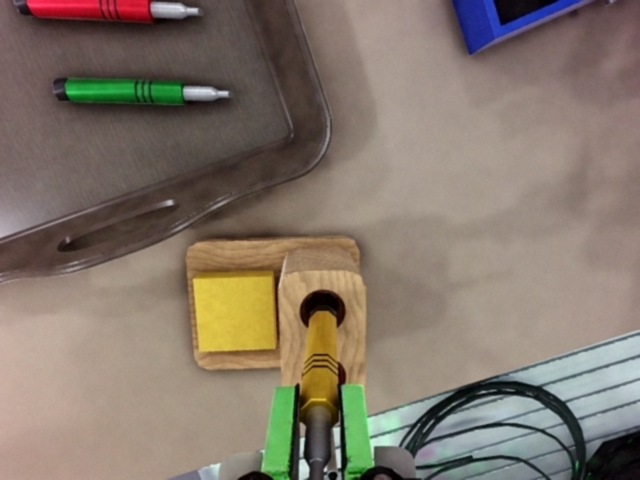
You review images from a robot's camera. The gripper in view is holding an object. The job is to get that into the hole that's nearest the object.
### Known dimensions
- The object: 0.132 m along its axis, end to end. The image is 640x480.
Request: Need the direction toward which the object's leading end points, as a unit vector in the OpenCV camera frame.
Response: [0.03, -0.25, 0.97]

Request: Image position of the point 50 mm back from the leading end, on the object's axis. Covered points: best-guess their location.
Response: [320, 372]

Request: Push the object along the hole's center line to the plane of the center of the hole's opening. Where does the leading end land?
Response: [322, 311]

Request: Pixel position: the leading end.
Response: [323, 316]

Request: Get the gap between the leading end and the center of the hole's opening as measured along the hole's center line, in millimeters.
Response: 7.0 mm

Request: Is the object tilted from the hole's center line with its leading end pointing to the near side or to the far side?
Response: near side

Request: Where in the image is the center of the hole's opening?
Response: [322, 311]

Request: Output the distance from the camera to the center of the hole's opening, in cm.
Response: 21.1 cm

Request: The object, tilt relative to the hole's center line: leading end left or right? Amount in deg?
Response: right, 4°

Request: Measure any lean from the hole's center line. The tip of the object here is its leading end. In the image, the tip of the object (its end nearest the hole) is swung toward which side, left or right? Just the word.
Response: right

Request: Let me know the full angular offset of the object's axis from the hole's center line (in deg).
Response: 5°
